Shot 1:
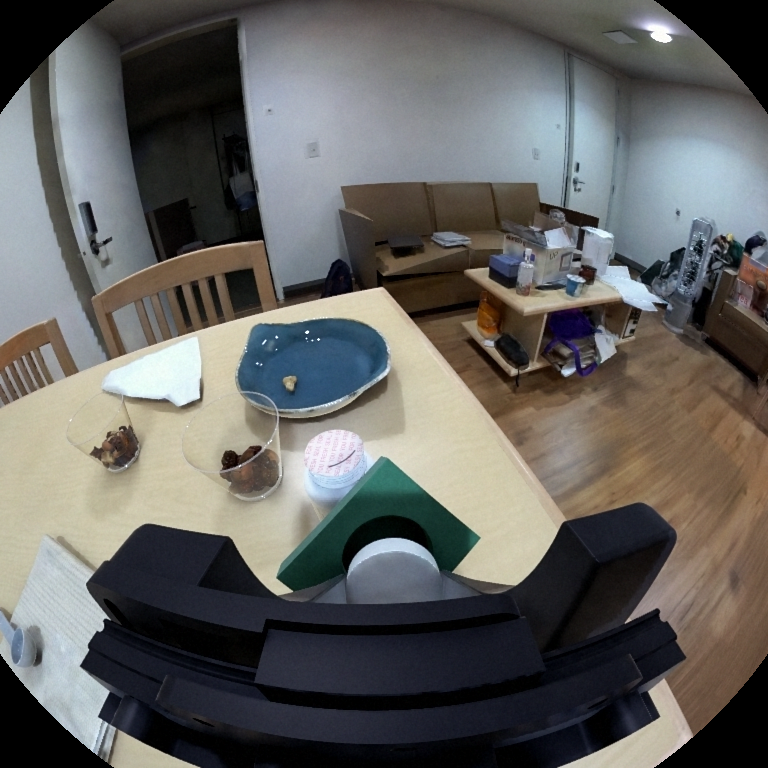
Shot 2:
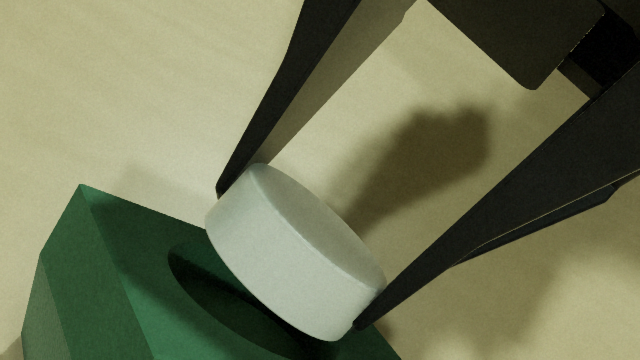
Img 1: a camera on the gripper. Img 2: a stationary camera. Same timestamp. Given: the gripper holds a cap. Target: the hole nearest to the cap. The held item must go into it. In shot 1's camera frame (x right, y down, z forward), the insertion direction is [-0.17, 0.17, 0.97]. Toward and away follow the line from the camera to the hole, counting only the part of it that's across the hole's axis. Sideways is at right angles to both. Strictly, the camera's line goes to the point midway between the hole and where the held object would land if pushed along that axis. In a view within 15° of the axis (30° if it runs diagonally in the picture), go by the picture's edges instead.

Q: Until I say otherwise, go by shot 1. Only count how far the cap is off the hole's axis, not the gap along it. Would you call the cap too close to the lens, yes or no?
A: No

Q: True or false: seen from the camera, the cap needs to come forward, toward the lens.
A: True

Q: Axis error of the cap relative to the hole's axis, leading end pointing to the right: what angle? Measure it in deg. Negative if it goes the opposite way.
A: +9.8

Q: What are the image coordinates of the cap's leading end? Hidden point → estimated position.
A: (393, 578)

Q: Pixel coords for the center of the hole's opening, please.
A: (389, 558)

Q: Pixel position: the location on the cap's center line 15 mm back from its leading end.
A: (394, 592)

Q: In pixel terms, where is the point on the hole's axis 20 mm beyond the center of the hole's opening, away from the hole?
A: (397, 574)

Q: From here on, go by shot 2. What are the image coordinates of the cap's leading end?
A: (274, 273)

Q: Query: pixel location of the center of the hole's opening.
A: (255, 299)

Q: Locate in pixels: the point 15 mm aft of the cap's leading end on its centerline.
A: (315, 229)

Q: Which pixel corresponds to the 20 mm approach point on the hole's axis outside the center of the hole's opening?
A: (300, 229)

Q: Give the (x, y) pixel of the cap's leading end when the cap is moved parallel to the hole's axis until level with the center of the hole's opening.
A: (264, 290)

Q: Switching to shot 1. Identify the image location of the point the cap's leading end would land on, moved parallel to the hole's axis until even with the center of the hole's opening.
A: (391, 574)
